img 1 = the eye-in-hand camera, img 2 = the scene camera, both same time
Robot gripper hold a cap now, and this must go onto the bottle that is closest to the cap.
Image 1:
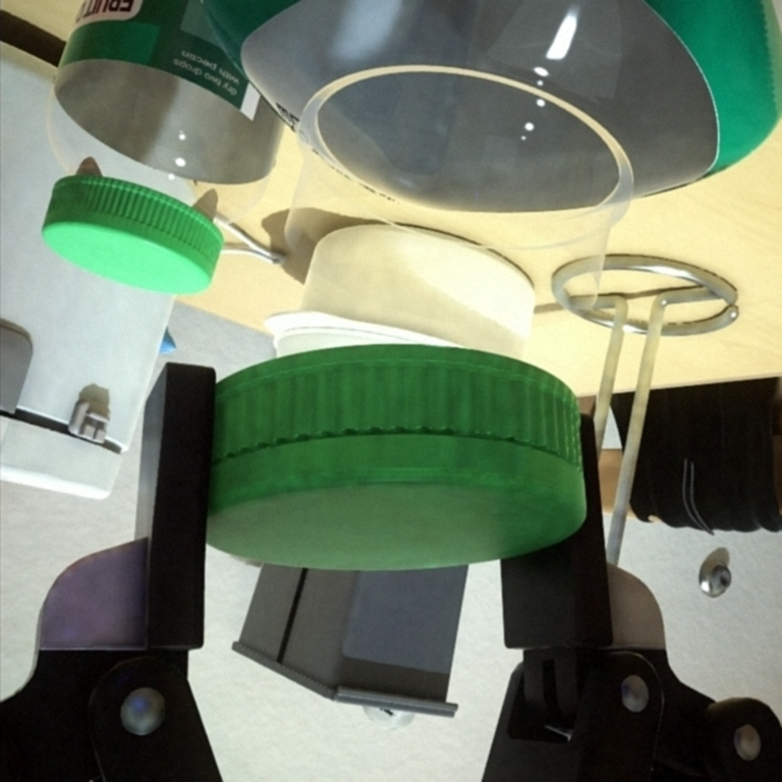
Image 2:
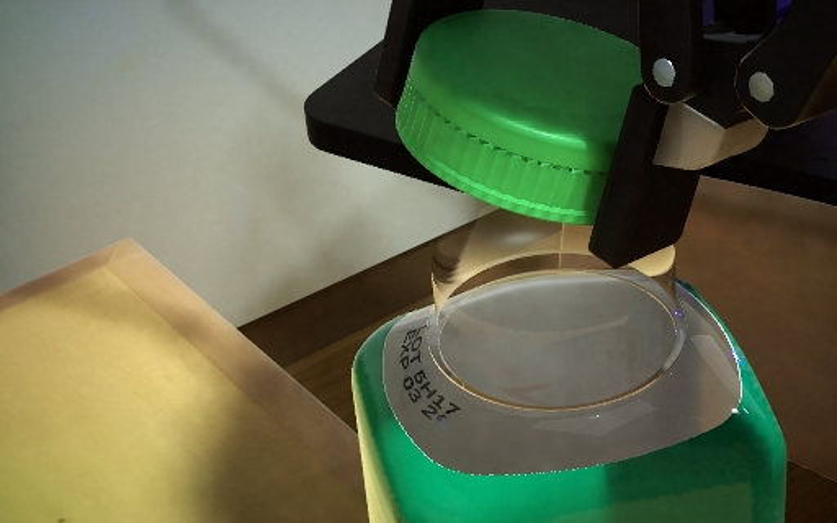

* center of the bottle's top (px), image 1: (459, 181)
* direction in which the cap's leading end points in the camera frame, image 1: [-0.02, -0.92, 0.38]
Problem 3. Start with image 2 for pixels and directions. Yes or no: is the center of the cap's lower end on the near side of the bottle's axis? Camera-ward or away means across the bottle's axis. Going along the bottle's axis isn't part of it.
no
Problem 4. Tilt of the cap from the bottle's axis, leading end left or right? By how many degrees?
17° left
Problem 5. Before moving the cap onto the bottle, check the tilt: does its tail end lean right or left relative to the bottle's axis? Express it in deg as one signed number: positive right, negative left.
17
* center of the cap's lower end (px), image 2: (537, 148)
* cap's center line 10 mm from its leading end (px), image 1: (387, 487)
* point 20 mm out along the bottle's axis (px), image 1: (433, 292)
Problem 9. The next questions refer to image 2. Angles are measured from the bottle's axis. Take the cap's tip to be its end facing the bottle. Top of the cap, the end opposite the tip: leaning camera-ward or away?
Away
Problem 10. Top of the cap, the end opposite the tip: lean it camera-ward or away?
Camera-ward
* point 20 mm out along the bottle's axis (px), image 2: (552, 244)
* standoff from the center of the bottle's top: 43.2 mm
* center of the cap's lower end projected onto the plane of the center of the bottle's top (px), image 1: (445, 177)
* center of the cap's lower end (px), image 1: (386, 425)
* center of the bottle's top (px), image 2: (556, 321)
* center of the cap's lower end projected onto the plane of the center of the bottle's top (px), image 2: (545, 317)
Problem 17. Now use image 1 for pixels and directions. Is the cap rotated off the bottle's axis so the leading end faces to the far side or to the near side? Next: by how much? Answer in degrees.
11° to the far side
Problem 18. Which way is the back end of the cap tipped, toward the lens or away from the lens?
Toward the lens
